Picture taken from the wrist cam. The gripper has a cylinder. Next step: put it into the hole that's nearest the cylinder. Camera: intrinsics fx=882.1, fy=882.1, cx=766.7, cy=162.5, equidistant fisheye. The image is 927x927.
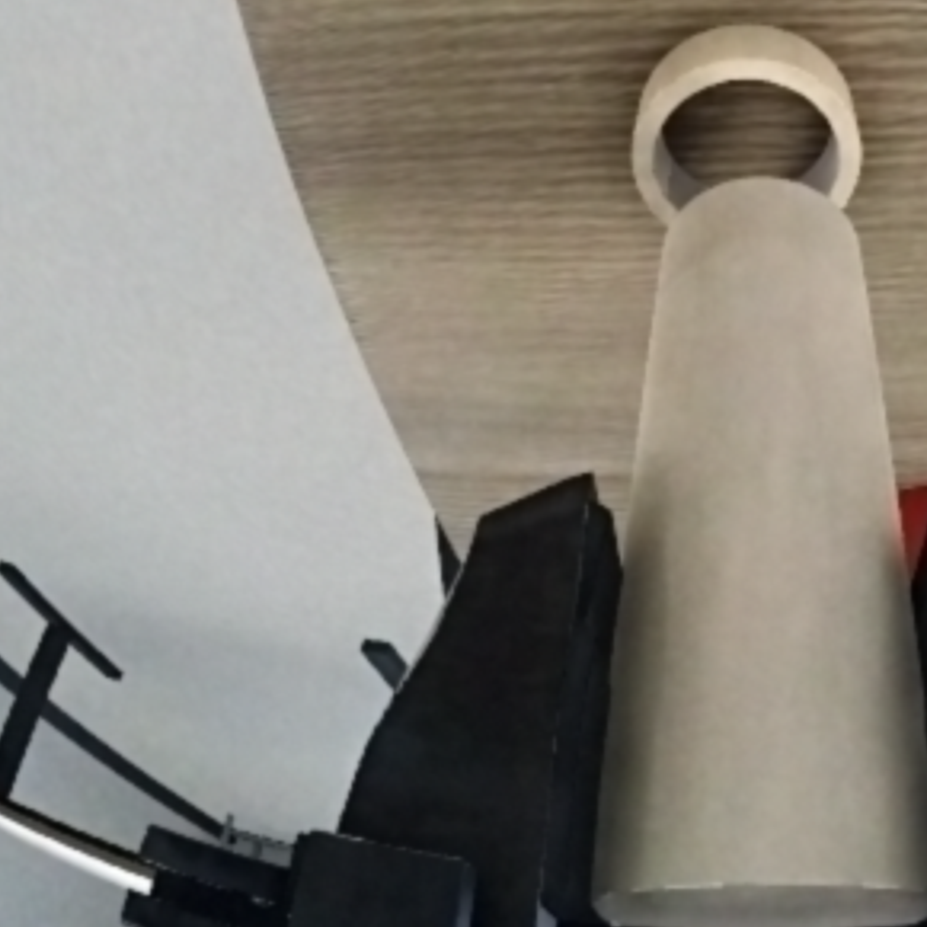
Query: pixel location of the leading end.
[761, 259]
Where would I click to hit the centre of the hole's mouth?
[746, 162]
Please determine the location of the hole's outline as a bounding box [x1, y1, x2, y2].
[654, 80, 839, 236]
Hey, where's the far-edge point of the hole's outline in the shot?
[748, 237]
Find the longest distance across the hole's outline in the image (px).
185 px
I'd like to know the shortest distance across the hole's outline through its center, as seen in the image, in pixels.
156 px
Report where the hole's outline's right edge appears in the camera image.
[839, 161]
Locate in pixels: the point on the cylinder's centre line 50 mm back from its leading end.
[763, 544]
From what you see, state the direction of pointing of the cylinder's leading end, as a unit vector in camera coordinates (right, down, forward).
[-0.01, -0.51, 0.86]
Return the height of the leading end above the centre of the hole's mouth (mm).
29.7 mm
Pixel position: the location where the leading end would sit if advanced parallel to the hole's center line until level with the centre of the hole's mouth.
[757, 153]
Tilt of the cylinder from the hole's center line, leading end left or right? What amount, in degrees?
right, 0.8 deg
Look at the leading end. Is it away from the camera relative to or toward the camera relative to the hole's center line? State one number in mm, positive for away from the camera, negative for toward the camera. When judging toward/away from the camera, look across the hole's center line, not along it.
-1.9
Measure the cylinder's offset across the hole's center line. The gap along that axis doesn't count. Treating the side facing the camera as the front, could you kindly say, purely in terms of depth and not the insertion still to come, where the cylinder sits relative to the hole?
In front of it
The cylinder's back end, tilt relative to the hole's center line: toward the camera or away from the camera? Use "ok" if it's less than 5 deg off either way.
ok
